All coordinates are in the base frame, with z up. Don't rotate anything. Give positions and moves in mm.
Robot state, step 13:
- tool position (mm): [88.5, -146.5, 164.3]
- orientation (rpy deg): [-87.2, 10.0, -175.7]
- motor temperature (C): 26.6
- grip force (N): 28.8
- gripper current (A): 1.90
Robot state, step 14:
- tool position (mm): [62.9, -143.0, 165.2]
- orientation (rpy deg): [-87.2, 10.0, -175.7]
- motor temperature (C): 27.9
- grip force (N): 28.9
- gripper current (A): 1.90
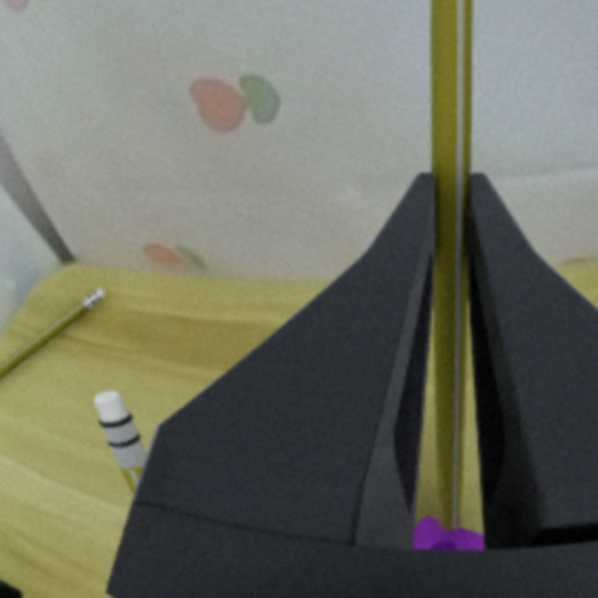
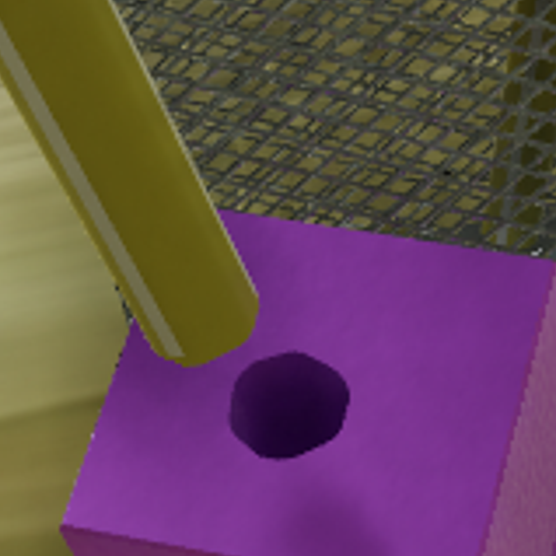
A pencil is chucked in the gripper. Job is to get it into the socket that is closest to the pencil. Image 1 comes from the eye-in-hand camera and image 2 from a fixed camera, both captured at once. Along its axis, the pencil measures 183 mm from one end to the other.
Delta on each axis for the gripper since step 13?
[-25.6, 3.5, 0.9]
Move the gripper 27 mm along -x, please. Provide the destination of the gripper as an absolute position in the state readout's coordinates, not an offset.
[35.9, -143.0, 165.2]
